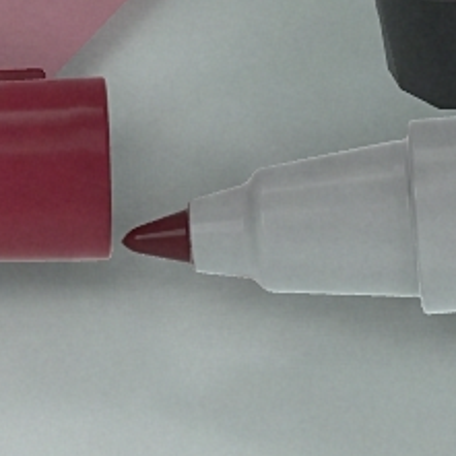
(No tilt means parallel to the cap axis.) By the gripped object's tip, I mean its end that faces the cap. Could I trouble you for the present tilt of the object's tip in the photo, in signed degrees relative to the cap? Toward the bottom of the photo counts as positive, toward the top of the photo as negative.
+3°
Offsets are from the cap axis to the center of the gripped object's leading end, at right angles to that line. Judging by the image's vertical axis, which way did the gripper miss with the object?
Down
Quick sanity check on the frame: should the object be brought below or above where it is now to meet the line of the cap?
Above
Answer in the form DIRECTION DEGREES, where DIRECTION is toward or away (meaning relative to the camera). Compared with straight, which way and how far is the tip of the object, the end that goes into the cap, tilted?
away 5
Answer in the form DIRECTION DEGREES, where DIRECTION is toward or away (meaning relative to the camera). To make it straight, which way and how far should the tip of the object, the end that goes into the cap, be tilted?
toward 5
